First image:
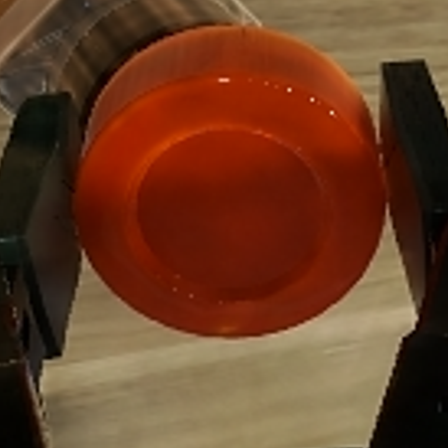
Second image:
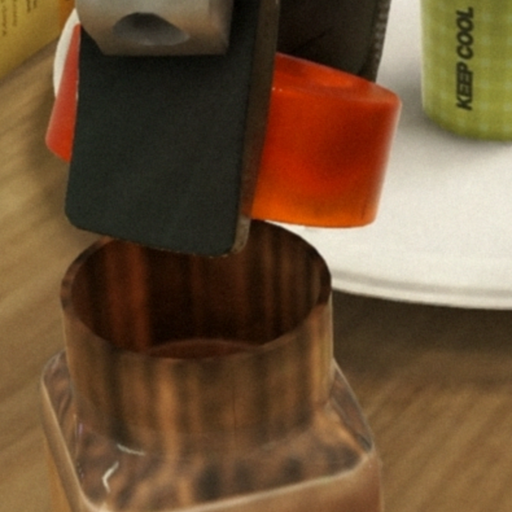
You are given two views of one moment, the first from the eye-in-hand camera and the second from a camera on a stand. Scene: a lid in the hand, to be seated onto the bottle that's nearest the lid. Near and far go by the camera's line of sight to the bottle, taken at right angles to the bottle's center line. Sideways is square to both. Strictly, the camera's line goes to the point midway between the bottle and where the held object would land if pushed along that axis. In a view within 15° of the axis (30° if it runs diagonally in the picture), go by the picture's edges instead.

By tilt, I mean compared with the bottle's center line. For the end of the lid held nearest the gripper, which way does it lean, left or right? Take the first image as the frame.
left
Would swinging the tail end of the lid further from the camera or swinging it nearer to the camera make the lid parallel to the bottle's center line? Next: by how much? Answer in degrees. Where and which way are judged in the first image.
19° further
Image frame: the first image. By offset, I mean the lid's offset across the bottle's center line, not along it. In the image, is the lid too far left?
No
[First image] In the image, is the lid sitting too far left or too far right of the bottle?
Right
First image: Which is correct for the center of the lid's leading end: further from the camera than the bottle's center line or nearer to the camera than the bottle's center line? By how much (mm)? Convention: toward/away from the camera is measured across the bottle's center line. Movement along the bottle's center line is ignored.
2.6 mm nearer
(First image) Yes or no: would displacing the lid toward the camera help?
No
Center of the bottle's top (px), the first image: (182, 123)
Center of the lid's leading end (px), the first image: (230, 161)
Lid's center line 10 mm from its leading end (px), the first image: (228, 195)
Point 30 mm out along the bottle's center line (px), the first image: (264, 223)
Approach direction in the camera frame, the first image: [-0.39, -0.52, 0.76]
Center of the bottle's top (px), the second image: (194, 285)
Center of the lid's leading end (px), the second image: (209, 179)
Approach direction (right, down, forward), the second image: [0.09, 0.80, 0.59]
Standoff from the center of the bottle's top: 17.7 mm
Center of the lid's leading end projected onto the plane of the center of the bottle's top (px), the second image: (215, 291)
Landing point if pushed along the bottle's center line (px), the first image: (183, 105)
